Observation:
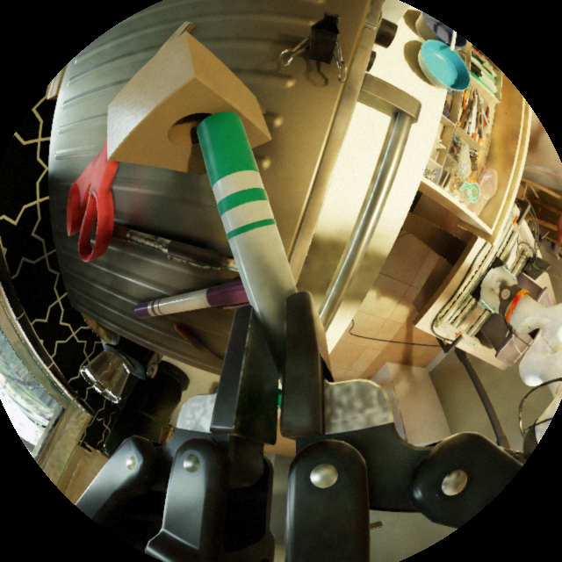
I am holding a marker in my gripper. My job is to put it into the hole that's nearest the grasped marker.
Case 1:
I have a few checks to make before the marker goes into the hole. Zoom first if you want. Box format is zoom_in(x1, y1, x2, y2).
zoom_in(90, 30, 330, 270)
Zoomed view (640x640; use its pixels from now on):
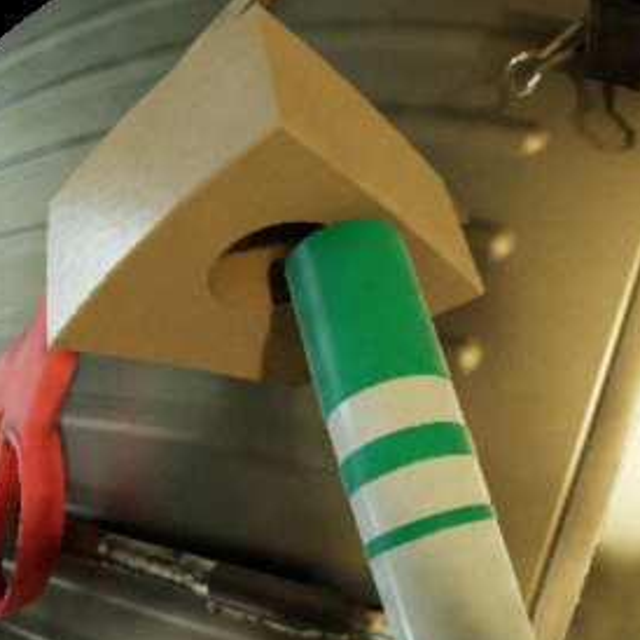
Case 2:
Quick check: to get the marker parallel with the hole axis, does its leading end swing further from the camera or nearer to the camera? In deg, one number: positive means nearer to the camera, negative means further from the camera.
1
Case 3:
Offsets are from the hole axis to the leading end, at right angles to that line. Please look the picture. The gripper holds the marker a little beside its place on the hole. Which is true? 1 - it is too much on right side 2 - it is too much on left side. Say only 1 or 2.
1
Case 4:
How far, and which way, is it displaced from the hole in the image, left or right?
7.8 mm right
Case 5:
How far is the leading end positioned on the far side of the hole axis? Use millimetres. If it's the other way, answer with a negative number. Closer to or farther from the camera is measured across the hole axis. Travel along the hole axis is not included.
0.9
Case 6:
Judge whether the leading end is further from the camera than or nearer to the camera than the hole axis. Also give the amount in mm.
0.9 mm further
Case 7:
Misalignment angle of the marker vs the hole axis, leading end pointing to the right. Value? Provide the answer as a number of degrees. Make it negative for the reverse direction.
-1
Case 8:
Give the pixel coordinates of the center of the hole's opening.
[278, 268]
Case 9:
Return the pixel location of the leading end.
[343, 255]
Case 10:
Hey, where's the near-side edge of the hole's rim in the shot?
[264, 227]
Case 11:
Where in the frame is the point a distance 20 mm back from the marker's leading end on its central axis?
[385, 391]
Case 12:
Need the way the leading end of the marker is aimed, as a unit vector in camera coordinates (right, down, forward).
[-0.31, -0.94, -0.16]
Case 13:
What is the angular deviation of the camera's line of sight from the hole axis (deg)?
54
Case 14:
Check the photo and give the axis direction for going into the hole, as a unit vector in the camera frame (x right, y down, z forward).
[-0.29, -0.94, -0.17]
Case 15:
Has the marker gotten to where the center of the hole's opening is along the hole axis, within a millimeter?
yes
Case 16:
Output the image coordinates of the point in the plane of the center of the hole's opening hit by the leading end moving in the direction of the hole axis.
[343, 253]
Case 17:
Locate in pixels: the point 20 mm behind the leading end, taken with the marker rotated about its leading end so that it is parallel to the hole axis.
[383, 393]
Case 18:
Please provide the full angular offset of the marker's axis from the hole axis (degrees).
1
